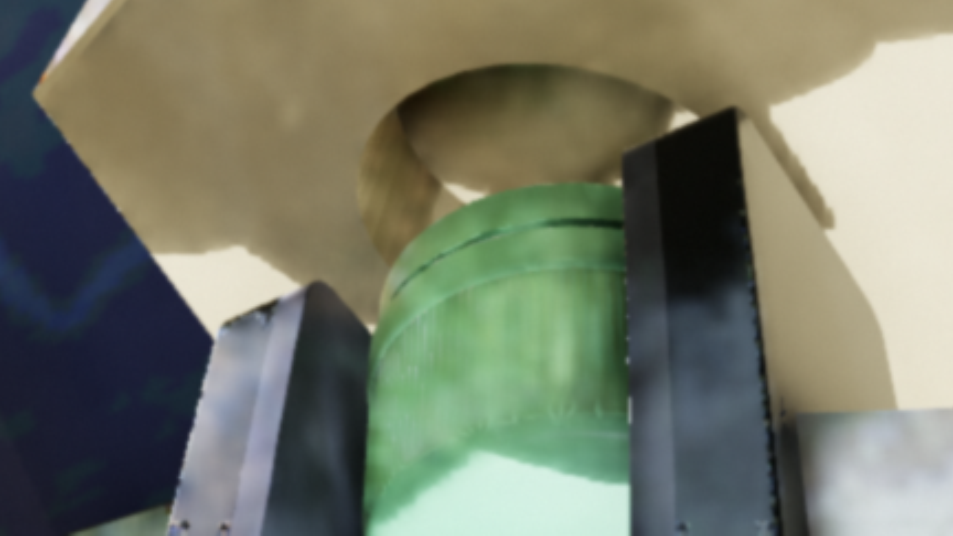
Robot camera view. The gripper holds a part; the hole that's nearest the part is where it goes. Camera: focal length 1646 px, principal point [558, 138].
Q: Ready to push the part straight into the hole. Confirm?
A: No. Swing the part's back end 10° to the left and 2° further from the camera, pivoting on its leading end. Shift the part 1.9 mm to the left. Then slide it straight in.
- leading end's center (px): [567, 314]
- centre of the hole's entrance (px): [558, 221]
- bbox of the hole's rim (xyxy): [358, 64, 766, 354]
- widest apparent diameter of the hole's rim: 414 px
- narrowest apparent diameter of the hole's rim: 283 px
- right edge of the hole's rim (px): [762, 265]
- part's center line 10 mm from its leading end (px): [572, 435]
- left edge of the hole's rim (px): [356, 177]
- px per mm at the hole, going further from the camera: 9.7
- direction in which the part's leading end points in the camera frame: [-0.02, -0.68, 0.73]
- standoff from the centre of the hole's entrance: 8.0 mm
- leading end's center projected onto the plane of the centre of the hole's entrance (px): [585, 227]
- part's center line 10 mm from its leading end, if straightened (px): [542, 435]
